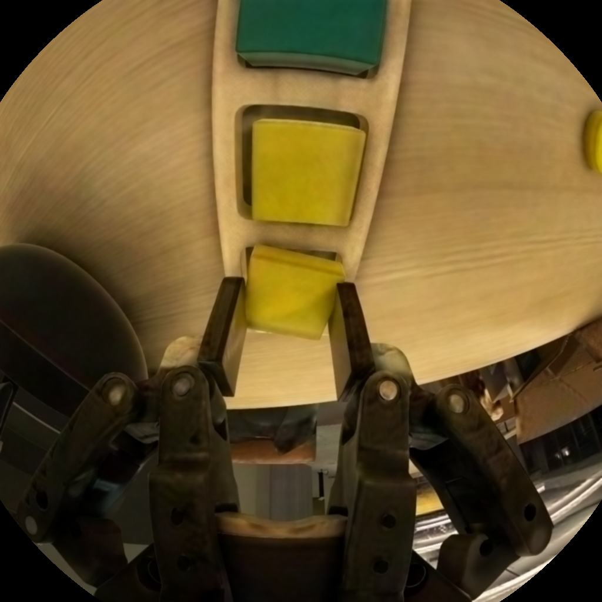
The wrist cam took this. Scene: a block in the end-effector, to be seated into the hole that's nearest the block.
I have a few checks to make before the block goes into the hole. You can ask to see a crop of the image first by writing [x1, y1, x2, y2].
[220, 180, 430, 390]
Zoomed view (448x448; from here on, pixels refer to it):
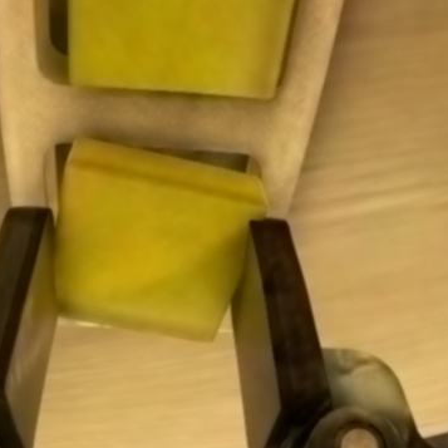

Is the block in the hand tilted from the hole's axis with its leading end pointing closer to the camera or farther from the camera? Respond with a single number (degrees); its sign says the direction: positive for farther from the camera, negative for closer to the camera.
7

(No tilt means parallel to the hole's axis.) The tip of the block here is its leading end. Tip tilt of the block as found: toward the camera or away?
As found, the tip is tilted 7° away from the camera.

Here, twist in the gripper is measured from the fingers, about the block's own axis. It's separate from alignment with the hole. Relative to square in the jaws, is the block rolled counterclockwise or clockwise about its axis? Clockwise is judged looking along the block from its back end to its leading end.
clockwise

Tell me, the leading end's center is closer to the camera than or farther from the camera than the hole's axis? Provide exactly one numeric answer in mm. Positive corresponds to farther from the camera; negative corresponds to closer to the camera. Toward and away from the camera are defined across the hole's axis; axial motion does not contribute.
-5

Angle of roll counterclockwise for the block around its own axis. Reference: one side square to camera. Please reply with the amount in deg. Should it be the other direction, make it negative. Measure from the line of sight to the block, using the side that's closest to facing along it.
-10

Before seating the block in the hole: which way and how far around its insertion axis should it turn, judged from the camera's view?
counterclockwise 9°

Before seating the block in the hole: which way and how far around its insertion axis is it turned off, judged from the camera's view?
clockwise 9°
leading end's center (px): [149, 230]
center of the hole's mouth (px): [147, 232]
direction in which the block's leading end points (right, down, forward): [-0.01, -0.60, 0.80]
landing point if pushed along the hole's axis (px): [150, 213]
